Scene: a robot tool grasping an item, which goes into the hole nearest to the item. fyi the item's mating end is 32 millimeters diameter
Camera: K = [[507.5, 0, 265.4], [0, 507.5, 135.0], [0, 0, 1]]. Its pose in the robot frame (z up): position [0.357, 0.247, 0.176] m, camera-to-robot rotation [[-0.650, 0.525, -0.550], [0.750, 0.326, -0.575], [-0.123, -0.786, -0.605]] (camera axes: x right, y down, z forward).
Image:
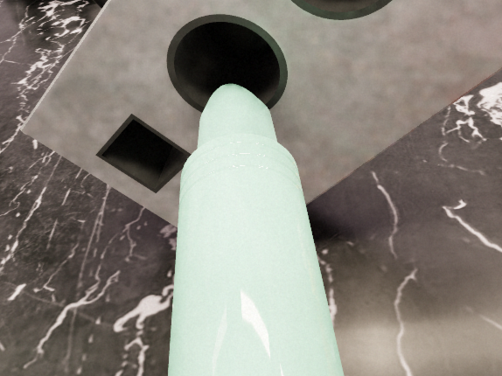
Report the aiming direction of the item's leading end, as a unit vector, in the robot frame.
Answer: [-0.69, -0.72, 0.03]
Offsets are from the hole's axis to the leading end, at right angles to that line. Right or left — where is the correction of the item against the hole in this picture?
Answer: Left
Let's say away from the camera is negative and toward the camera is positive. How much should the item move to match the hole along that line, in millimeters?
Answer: +9 mm
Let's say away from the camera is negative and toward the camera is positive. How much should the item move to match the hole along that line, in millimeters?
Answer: +9 mm
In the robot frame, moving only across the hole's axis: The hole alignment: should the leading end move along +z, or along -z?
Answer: +z
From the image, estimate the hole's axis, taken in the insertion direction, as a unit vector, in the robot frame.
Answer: [-0.83, -0.55, 0.00]
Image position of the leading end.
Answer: (234, 102)
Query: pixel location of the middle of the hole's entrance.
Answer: (226, 71)
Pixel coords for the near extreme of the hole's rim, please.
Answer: (241, 25)
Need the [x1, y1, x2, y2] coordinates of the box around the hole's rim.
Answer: [174, 21, 279, 114]
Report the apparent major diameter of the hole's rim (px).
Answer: 108
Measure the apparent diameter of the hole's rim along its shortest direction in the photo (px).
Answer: 90
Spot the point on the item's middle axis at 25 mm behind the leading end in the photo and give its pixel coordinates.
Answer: (238, 152)
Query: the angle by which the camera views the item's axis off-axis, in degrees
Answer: 35
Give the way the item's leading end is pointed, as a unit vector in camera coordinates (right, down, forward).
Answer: [-0.09, -0.63, 0.77]
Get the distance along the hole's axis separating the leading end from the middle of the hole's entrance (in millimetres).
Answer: 2
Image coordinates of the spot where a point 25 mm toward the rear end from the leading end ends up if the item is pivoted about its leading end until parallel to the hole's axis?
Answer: (218, 151)
